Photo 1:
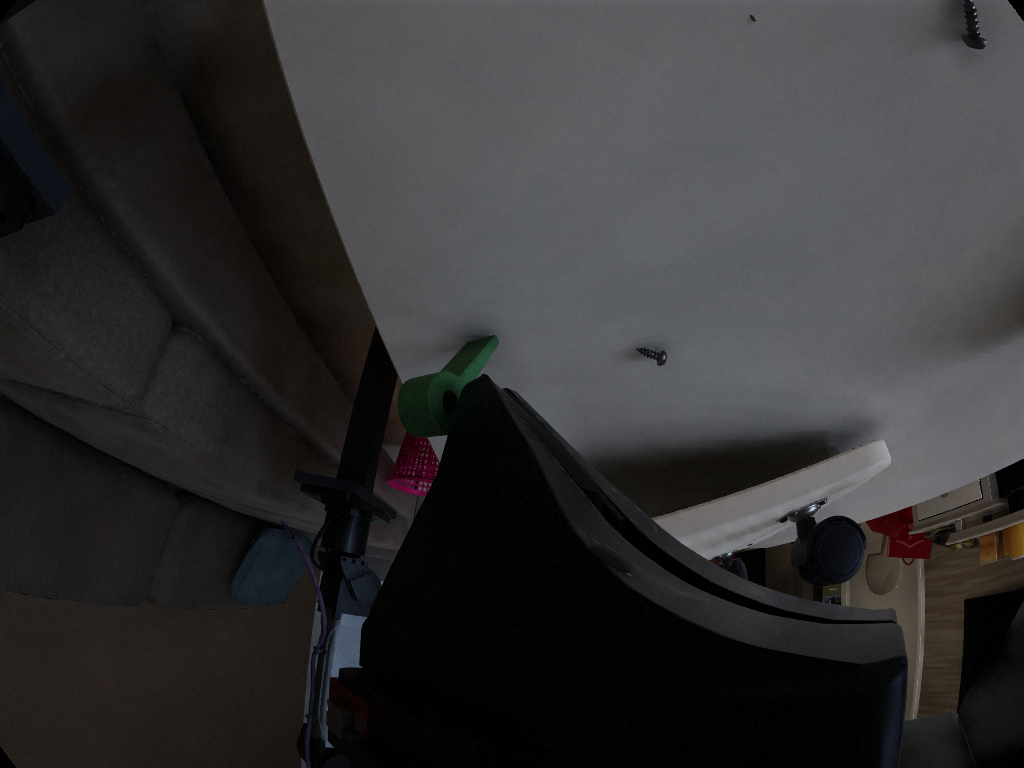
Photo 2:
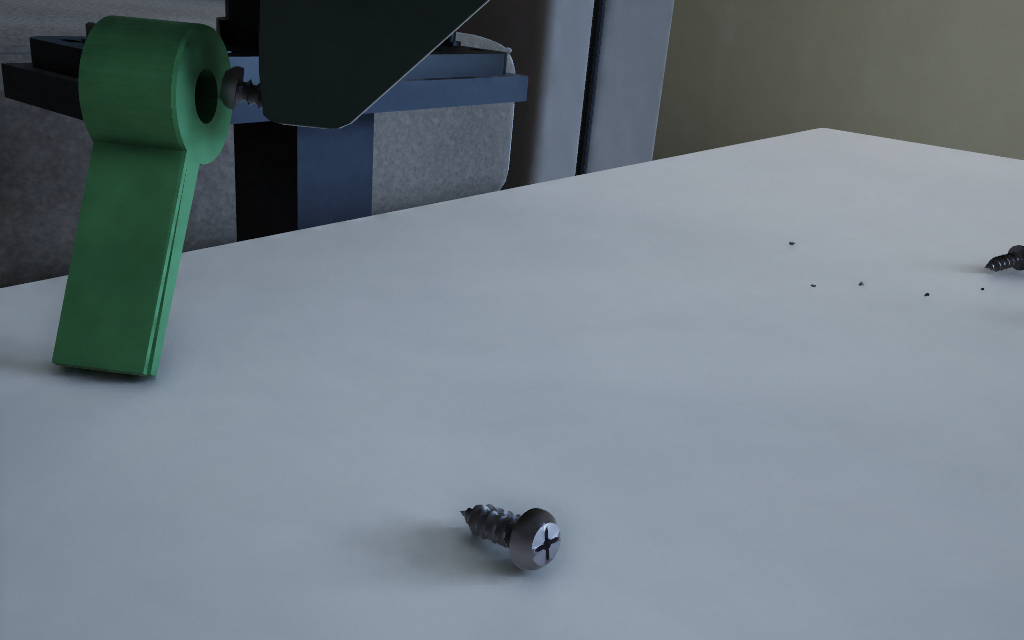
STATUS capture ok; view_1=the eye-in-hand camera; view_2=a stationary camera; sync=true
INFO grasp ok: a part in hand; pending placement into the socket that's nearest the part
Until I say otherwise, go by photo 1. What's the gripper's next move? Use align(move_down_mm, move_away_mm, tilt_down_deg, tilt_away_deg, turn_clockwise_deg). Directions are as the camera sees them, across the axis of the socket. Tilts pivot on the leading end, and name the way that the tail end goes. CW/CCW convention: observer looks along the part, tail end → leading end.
align(-2.7, -0.4, 18, 5, 0)
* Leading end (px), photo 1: [460, 409]
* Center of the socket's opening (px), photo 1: [450, 402]
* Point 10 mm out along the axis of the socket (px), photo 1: [476, 398]
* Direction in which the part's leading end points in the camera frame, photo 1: [-0.72, 0.44, 0.53]
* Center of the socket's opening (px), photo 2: [206, 96]
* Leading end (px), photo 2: [222, 84]
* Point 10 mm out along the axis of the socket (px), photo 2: [272, 102]
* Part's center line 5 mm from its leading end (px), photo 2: [257, 94]
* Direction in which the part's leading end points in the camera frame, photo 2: [-0.94, -0.25, -0.22]
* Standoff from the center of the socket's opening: 0.32 cm
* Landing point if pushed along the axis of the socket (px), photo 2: [201, 82]
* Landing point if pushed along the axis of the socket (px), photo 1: [452, 410]
